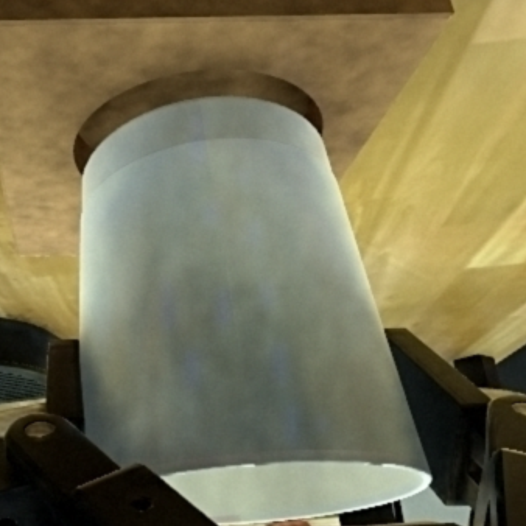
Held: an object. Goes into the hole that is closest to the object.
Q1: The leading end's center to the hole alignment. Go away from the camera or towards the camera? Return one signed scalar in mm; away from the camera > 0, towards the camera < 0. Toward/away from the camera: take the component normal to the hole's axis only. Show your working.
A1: Leading end at [200, 175], hole at [195, 149]
Gap along the axis ≈ 11.1 mm
Pushed straight in, it lands at [196, 140]
Its miss has a component of 8.7 px towards the camera
Scale that way ≈ 1.96 px/mm
Offset = 8.7 / 1.96 = 4.4 mm
=> 4.4
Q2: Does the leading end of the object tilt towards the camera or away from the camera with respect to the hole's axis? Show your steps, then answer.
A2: Leading end at [200, 175]
50 mm back along its center line: [225, 350]
If it were straight, that would be at [219, 356]
The difference has a component of 4.9 px towards the camera
At about 1.13 px/mm, that's 4.9 / 1.13 = 4.3 mm
Its tail end leans asin(4.3 / 50) = 5° that way, so its leading end points away from the camera
=> away
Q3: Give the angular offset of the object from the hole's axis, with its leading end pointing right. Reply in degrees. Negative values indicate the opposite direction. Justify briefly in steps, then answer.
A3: Leading end at [200, 175]
50 mm back along its center line: [225, 350]
If it were straight, that would be at [219, 356]
The difference has a component of 6.5 px right
At about 4.3 px/mm, that's 6.5 / 4.3 = 1.5 mm
Its tail end leans asin(1.5 / 50) = 2° that way, so its leading end points left
=> -2
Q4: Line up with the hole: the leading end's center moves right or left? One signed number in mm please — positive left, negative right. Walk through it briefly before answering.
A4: Leading end at [200, 175], hole at [195, 149]
Gap along the axis ≈ 11.1 mm
Pushed straight in, it lands at [196, 140]
Its miss has a component of 2.3 px right
Scale that way ≈ 3.66 px/mm
Offset = 2.3 / 3.66 = 0.6 mm
=> 0.6
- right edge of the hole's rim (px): [322, 132]
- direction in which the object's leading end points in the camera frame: [-0.04, -0.88, 0.47]
